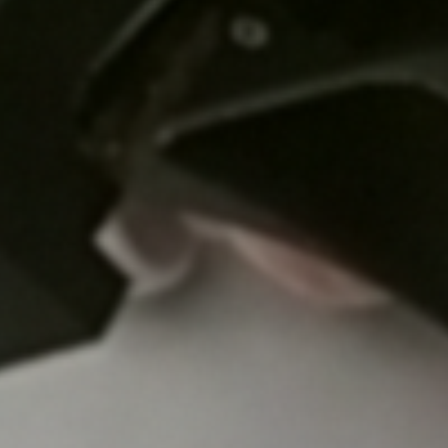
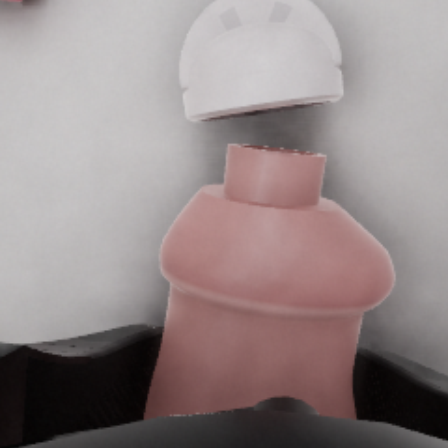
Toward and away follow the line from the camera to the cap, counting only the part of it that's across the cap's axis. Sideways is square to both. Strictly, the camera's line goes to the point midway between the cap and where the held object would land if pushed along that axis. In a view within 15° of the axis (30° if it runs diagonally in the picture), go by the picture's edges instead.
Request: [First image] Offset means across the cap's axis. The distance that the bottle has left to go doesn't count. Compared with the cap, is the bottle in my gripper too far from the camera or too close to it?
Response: It's too far from the camera.
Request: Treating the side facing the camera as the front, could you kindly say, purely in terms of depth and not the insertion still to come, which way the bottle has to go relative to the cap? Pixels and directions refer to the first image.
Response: Toward the front
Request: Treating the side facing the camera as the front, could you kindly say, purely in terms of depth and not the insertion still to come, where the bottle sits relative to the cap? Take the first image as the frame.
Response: Behind it
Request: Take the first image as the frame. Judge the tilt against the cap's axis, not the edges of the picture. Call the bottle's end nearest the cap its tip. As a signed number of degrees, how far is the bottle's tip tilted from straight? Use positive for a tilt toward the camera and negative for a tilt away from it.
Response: -11.6°
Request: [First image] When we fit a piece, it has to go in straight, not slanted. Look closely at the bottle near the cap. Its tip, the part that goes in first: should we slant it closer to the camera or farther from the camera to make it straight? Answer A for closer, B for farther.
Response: A
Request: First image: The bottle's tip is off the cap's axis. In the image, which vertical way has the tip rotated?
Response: Up
